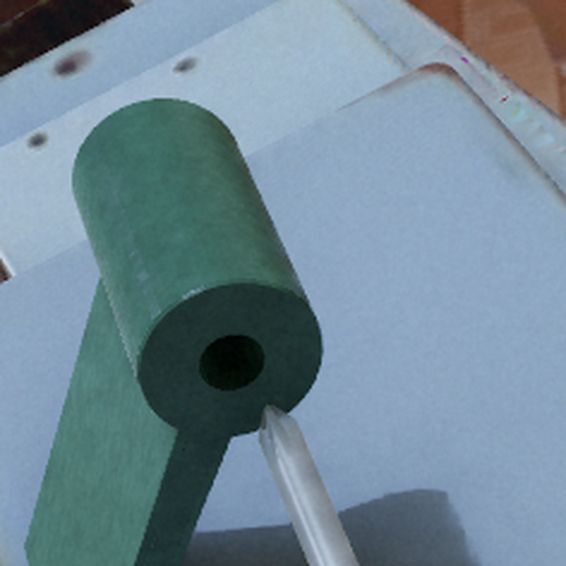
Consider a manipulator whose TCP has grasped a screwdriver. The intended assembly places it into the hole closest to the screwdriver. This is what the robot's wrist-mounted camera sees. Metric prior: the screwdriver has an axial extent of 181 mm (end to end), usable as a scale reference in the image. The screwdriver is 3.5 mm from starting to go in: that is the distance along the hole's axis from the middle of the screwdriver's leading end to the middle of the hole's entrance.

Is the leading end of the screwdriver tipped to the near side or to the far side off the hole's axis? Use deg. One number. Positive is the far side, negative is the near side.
1
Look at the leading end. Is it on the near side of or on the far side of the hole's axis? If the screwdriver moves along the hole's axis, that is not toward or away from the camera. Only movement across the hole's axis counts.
Far side
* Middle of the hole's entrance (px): [232, 362]
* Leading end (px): [267, 405]
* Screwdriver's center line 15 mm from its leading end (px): [300, 485]
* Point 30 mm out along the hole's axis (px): [298, 529]
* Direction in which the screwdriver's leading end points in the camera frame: [-0.31, -0.66, 0.68]
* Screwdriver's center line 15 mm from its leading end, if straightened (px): [300, 487]
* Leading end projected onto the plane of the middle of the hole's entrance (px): [260, 388]
